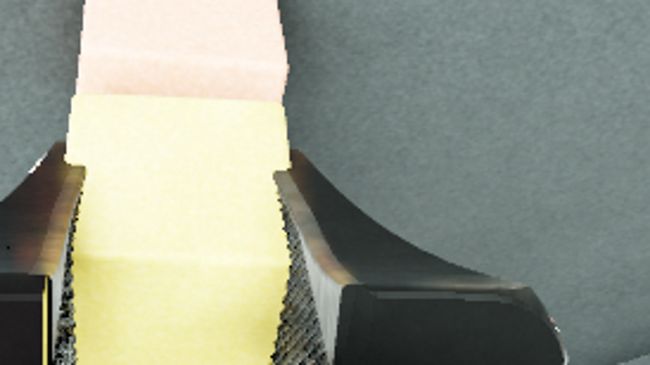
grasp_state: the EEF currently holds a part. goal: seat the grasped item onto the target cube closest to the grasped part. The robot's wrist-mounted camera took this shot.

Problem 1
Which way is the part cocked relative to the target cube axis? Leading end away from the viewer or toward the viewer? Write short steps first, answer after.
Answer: If it were straight, the part would be seen about 39° from end-on
It's seen about 45° from end-on
Its tail end leans 45 - 39 = 6° away from the viewer, so its leading end points toward the viewer
Answer: Toward

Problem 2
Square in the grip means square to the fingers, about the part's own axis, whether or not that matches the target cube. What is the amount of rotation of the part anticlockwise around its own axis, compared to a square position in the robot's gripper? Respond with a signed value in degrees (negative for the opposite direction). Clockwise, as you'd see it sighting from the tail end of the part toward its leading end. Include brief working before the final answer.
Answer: Across its leading end, its midline runs from (72, 164) to (273, 173)
Square in the fingers, that would run from (72, 166) to (273, 172)
So it's rolled about 1° clockwise
Answer: -1

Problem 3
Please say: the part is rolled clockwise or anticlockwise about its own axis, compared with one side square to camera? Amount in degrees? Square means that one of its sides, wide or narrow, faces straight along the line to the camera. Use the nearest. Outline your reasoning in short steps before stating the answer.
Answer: Across its leading end, its midline runs from (72, 164) to (273, 173)
Square to the camera, that would run from (72, 168) to (273, 169)
So it's rolled about 3° clockwise
Answer: 3° clockwise

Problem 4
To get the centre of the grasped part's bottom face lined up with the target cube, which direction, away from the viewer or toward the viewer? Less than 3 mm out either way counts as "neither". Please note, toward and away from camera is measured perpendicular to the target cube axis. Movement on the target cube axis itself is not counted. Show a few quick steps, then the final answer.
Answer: Leading end at (173, 169), target cube at (173, 140)
Gap along the axis ≈ 2.7 mm
Pushed straight on, it lands at (172, 159)
Its miss has a component of 18.1 px away from the viewer
Scale that way ≈ 4.57 px/mm
Offset = 18.1 / 4.57 = 4.0 mm
Answer: Toward

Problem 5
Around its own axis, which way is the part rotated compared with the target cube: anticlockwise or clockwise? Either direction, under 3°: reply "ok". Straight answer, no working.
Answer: Anticlockwise

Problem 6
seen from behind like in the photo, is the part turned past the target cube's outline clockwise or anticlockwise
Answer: anticlockwise

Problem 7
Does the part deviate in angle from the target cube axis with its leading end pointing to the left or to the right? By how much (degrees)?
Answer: 1° right

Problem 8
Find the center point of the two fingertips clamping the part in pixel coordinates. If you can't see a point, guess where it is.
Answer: (173, 206)

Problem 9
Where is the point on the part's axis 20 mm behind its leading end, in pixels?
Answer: (172, 259)

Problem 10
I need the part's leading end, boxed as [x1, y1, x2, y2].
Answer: [71, 88, 284, 241]

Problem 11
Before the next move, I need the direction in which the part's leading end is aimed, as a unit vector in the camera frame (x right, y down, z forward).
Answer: [-0.01, -0.60, 0.80]

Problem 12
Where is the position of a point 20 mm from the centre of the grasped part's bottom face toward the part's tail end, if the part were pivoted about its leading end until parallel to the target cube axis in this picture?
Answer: (173, 251)
